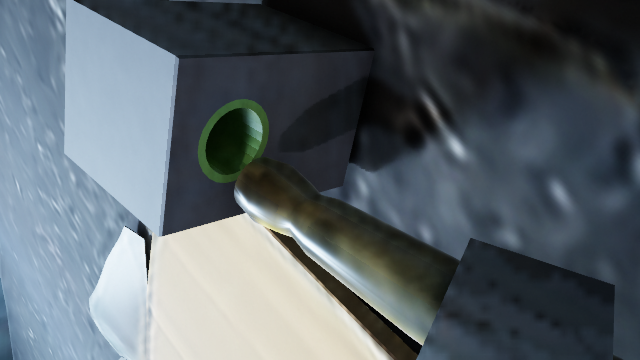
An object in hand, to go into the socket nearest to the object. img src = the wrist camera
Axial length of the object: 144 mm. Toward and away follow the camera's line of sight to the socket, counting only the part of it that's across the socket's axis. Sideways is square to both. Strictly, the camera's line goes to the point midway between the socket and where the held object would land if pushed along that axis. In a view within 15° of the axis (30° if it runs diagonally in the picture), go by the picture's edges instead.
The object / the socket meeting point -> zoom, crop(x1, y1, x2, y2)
crop(130, 30, 450, 350)
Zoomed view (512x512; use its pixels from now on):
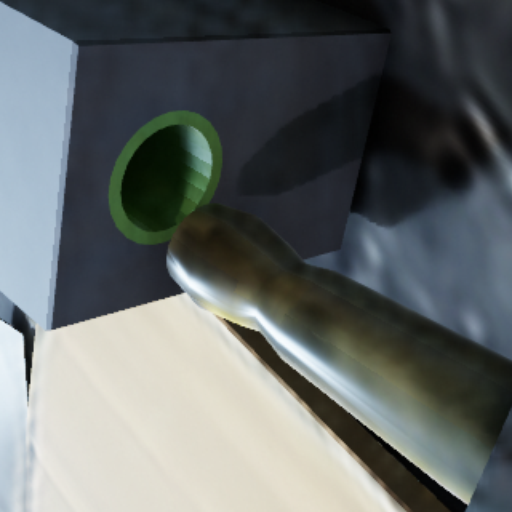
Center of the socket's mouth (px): (168, 179)
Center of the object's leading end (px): (188, 235)
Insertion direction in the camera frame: [-0.70, -0.42, 0.58]
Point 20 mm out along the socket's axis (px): (300, 262)
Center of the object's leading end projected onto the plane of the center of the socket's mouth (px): (164, 219)
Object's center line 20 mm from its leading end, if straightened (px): (322, 325)

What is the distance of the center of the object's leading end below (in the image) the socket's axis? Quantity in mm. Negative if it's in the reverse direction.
4

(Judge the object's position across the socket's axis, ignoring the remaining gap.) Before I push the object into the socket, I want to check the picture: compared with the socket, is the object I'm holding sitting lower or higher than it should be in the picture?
lower

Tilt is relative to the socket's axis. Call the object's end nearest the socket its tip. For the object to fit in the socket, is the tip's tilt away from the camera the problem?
No

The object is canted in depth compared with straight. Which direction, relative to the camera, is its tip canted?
Toward the camera

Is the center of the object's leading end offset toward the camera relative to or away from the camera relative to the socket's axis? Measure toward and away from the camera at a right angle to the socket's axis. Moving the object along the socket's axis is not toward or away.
Away
